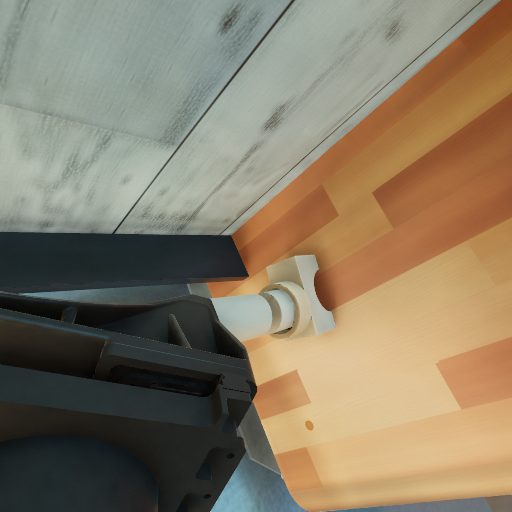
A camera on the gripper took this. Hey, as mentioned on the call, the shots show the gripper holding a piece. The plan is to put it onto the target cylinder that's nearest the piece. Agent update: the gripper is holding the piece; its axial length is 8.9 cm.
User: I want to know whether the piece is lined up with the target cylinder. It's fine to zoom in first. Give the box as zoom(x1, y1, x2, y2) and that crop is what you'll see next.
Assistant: zoom(210, 260, 310, 360)
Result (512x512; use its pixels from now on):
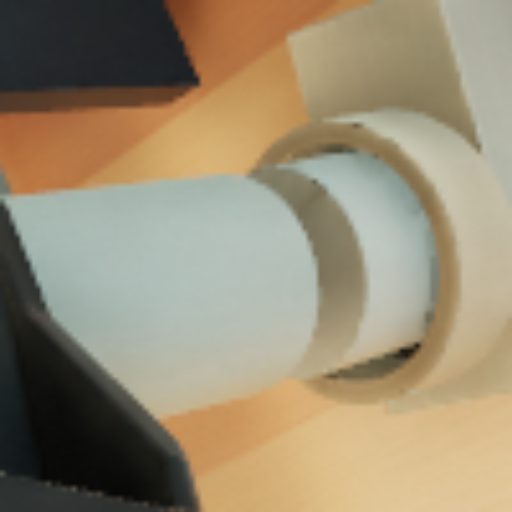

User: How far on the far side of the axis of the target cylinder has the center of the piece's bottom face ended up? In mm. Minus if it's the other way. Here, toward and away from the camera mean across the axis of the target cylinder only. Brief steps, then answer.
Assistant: Leading end at (233, 283), target cylinder at (281, 273)
Gap along the axis ≈ 9.4 mm
Pushed straight on, it lands at (278, 271)
Its miss has a component of 2.9 px to the far side
Scale that way ≈ 5.63 px/mm
Offset = 2.9 / 5.63 = 0.5 mm
=> 0.5

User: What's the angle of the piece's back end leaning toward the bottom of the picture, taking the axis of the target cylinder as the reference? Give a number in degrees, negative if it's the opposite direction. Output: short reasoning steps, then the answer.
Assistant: Leading end at (233, 283)
20 mm back along its center line: (127, 302)
If it were straight, that would be at (127, 311)
The difference has a component of 8.1 px toward the top of the picture
At about 8.26 px/mm, that's 8.1 / 8.26 = 1.0 mm
Its back end leans asin(1.0 / 20) = 3° that way, so its leading end points toward the bottom of the picture
=> -3

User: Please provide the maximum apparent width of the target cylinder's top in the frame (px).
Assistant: 217

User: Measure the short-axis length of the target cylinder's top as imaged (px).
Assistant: 160

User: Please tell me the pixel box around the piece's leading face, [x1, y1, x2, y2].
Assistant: [153, 174, 319, 394]

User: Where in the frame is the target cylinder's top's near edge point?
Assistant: (364, 251)

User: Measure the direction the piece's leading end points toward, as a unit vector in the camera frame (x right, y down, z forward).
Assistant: [0.65, 0.01, 0.76]
